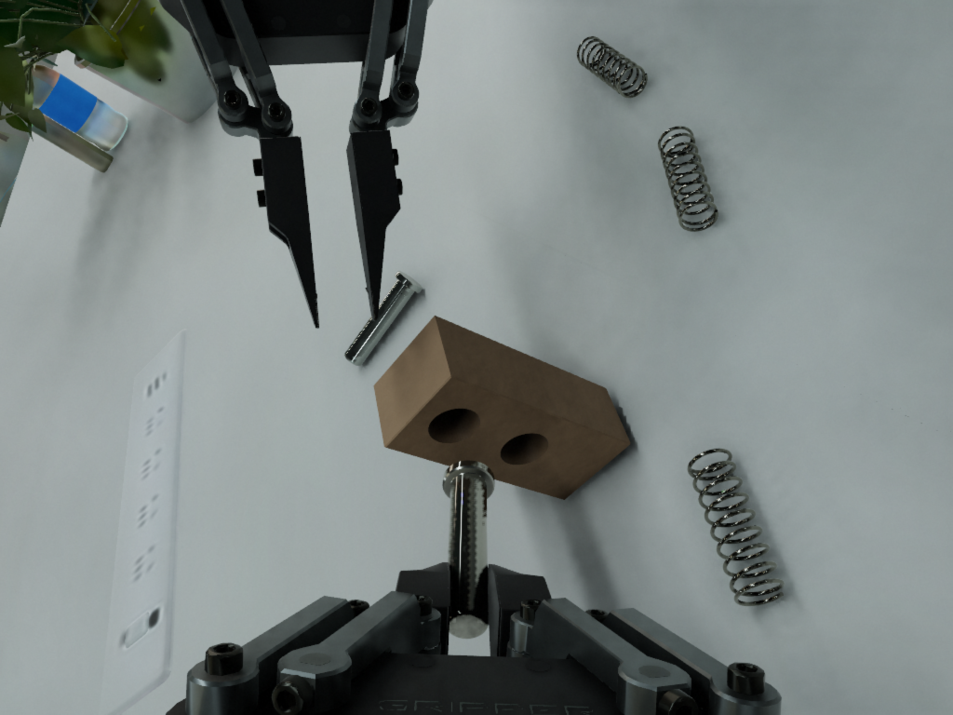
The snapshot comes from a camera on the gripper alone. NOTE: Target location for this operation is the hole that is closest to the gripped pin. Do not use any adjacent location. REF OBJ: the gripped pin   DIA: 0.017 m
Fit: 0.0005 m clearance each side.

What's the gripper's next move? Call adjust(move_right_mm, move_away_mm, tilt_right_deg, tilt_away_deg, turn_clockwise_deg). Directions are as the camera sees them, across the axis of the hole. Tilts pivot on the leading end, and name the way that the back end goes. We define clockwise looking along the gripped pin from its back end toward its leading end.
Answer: adjust(-0.2, -5.2, 10, 15, 0)

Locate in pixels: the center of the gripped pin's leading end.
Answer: (468, 479)

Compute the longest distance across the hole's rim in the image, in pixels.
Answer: 53

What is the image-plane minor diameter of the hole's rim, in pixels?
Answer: 33

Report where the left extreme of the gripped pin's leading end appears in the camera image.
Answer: (443, 482)

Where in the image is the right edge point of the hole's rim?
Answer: (480, 419)

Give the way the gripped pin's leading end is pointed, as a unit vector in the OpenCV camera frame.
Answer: [0.00, -0.55, 0.84]

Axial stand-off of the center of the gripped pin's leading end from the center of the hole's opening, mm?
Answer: 19 mm

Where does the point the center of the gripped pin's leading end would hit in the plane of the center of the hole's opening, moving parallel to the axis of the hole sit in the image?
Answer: (457, 435)
